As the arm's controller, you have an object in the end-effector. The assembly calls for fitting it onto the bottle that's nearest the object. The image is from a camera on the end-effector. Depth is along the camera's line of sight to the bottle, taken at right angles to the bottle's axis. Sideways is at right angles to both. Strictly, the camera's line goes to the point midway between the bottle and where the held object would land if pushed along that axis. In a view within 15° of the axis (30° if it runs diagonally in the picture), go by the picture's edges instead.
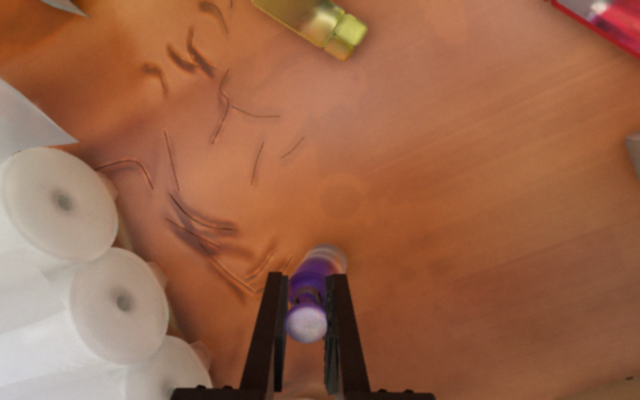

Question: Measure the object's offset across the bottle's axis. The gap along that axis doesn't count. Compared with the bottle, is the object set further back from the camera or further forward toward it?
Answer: Further forward

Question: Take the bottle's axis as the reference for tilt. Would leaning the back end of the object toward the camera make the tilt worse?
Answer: Yes

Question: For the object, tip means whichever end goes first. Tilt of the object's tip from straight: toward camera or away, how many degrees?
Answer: Away, 6°

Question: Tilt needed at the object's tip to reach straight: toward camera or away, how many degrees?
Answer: Toward, 6°

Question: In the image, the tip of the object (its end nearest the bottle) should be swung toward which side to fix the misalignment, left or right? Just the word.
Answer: right

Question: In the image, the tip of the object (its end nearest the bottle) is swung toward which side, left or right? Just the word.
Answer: left

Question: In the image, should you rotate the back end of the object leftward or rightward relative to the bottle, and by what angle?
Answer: Leftward, 11°

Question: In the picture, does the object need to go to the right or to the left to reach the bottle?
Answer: It needs to go to the left.

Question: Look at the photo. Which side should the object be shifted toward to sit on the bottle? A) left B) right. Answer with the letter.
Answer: A

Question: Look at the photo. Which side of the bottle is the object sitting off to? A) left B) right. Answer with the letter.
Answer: B
